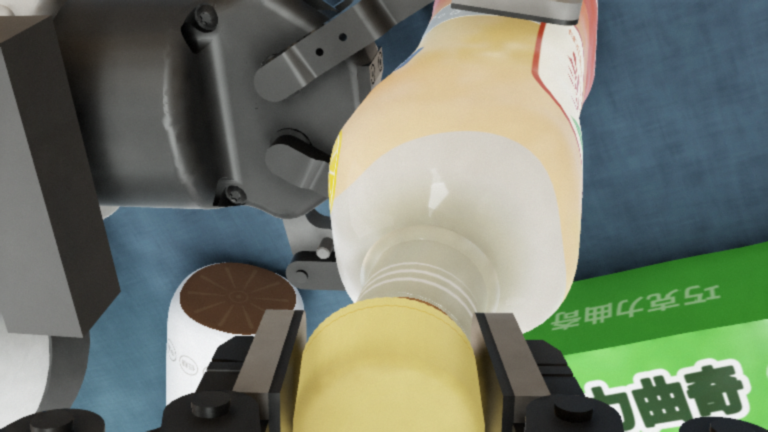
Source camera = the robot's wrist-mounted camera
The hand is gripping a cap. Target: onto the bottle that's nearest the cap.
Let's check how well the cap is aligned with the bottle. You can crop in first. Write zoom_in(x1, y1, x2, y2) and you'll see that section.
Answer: zoom_in(260, 122, 570, 432)
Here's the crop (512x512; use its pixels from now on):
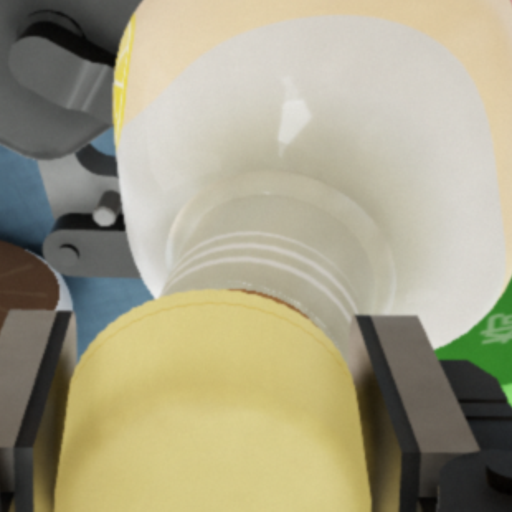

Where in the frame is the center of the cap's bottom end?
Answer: [211, 413]

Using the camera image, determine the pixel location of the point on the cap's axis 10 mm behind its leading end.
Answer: [212, 472]

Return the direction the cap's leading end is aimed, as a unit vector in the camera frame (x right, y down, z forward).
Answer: [0.00, -0.42, 0.91]

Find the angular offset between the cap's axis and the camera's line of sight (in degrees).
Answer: 35

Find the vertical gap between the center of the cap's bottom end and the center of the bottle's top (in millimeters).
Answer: 17.4

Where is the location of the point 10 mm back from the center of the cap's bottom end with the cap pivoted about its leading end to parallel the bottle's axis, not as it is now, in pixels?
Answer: [189, 477]

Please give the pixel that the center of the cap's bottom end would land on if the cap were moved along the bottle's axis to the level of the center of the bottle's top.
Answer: [245, 318]

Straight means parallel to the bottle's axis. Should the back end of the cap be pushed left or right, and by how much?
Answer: Left, 11°

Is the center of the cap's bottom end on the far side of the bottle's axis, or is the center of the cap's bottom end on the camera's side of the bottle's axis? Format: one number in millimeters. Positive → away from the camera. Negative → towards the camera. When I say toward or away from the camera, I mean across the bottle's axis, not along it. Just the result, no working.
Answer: -7.2

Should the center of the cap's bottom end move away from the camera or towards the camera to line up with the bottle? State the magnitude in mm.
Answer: 7.2 mm away

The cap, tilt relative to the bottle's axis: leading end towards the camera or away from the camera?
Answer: Away

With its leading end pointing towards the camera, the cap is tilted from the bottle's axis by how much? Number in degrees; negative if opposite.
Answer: -8
